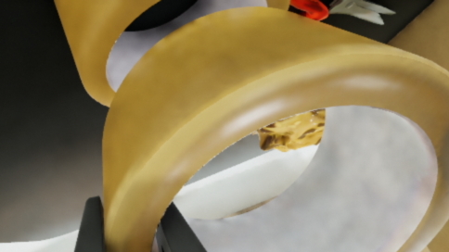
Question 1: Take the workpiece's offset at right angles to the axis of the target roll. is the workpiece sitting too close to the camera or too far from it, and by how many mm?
too close to the camera, 9 mm
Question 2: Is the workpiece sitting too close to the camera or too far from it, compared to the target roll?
Too close
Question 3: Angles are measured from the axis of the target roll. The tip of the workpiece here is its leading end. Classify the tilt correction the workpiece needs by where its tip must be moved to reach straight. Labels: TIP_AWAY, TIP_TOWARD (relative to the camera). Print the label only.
TIP_TOWARD
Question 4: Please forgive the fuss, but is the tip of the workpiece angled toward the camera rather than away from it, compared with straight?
No
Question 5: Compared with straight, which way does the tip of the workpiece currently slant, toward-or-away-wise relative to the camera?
Away from the camera
